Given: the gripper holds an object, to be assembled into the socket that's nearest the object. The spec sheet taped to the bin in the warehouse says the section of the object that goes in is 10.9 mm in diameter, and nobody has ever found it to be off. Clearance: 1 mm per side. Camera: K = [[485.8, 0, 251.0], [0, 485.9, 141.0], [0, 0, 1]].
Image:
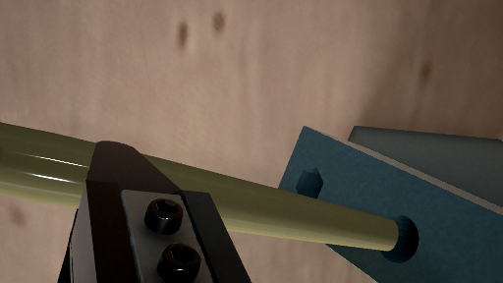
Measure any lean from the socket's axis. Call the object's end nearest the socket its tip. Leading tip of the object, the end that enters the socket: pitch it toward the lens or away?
Away
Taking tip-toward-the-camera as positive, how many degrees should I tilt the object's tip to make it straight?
-19 degrees
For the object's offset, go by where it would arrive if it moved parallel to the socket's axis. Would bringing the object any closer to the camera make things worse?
No
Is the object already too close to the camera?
No
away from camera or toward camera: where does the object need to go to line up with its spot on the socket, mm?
toward camera, 1.9 mm
